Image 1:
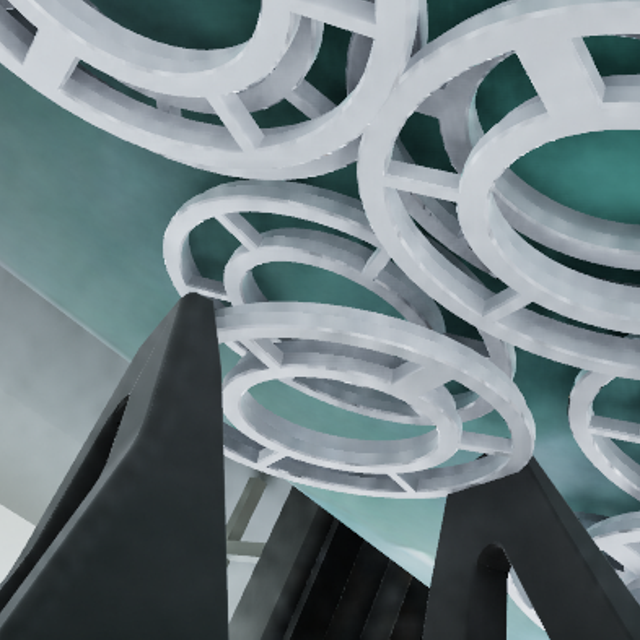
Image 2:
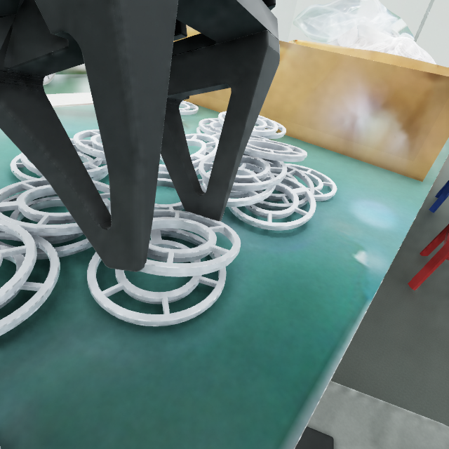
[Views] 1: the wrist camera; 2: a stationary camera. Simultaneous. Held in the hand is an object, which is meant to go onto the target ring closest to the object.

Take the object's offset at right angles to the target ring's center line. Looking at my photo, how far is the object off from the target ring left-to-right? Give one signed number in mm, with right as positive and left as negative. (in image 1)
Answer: +6.1 mm

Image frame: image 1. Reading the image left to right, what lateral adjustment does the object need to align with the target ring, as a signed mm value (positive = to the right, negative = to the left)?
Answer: -6.1 mm

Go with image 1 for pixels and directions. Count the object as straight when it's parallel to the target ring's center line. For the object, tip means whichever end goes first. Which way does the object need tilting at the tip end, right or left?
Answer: Right

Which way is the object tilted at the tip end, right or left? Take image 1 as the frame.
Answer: Left

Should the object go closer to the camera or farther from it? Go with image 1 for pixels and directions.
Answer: Closer
